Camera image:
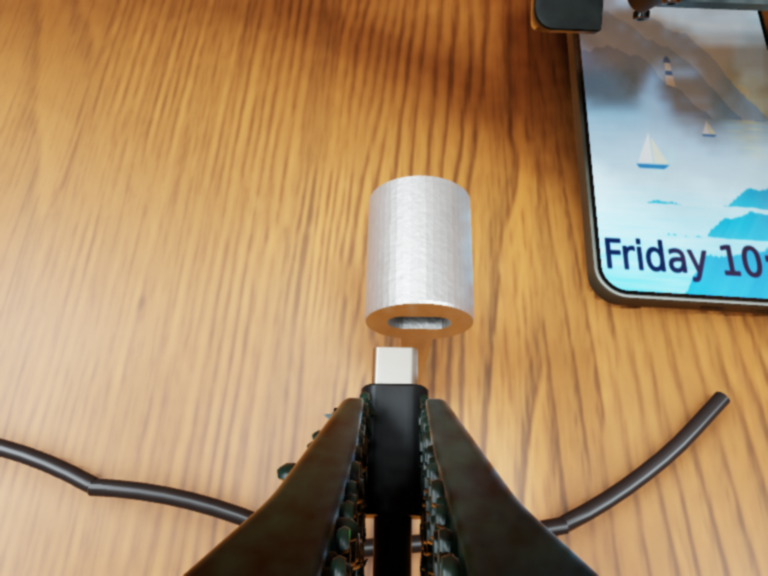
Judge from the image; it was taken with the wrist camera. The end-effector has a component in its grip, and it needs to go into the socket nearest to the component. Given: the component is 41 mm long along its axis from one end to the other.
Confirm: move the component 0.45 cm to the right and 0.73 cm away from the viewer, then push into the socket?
No. Tilt the component's tail end 4 degrees away from the viewer, pivoting on its leading end. Then make that move, and guide it straight in.
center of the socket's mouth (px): [419, 323]
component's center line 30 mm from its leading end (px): [392, 523]
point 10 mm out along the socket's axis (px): [419, 371]
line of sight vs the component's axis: 69 degrees
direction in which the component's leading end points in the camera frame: [0.02, -0.89, 0.46]
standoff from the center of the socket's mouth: 0.78 cm
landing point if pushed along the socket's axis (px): [396, 309]
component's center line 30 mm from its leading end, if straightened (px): [392, 524]
